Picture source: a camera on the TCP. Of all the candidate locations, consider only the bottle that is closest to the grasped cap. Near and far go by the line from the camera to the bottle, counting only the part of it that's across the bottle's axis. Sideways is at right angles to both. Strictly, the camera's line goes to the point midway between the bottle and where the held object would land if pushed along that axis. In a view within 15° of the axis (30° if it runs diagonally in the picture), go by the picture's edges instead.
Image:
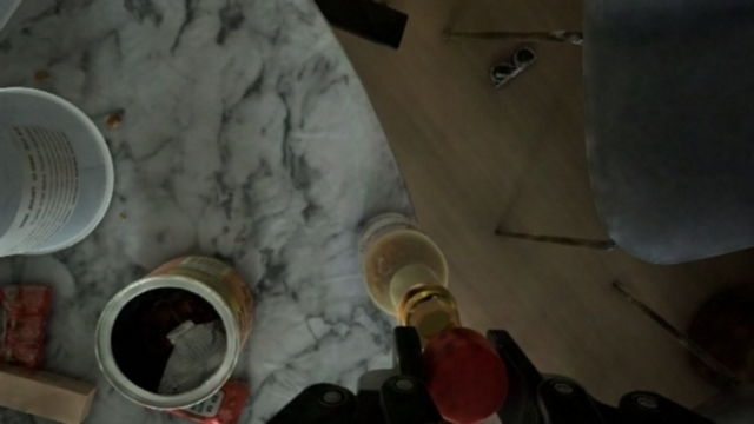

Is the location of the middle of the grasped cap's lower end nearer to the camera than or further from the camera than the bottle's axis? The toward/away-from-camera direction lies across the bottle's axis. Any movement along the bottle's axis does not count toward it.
nearer
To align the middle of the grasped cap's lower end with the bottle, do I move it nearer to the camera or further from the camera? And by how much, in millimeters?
further, 1.8 mm
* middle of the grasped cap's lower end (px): [457, 364]
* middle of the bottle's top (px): [438, 330]
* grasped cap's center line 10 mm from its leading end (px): [466, 379]
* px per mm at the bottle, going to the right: 2.6
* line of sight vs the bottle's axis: 24 deg
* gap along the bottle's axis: 32.9 mm
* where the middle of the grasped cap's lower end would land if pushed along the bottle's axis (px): [436, 326]
